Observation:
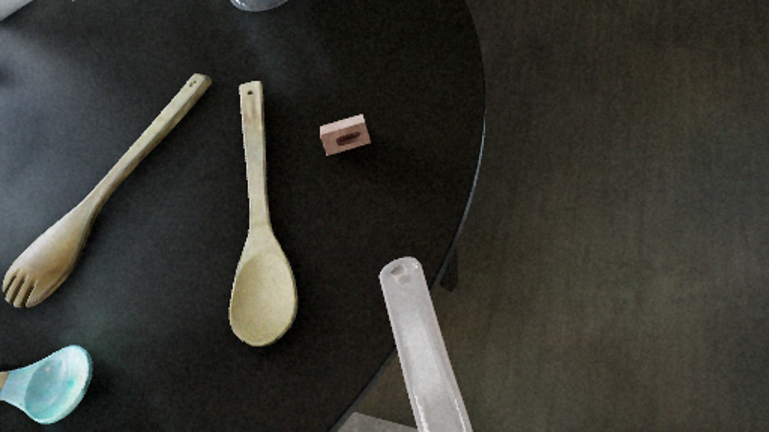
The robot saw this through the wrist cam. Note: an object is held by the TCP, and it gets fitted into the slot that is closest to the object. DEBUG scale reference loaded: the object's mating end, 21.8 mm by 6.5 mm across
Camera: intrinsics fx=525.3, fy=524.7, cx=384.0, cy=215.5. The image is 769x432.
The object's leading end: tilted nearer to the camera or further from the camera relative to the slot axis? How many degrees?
nearer, 1°

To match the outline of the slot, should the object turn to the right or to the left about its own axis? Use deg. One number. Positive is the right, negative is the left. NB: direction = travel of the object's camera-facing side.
+8

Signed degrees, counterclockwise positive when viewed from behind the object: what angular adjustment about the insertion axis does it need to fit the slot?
-8

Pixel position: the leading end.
[397, 262]

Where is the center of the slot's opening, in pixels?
[349, 139]

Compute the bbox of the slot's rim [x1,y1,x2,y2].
[336, 131, 361, 145]

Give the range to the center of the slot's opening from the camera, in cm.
49.5 cm

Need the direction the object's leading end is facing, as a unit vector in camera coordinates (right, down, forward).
[-0.12, -0.43, 0.90]

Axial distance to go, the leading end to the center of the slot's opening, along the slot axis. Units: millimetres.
Unclear from this far: probably 223 to 273 mm. A closer look would help.

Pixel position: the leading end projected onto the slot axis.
[372, 270]

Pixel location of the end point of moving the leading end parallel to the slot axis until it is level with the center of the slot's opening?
[362, 135]
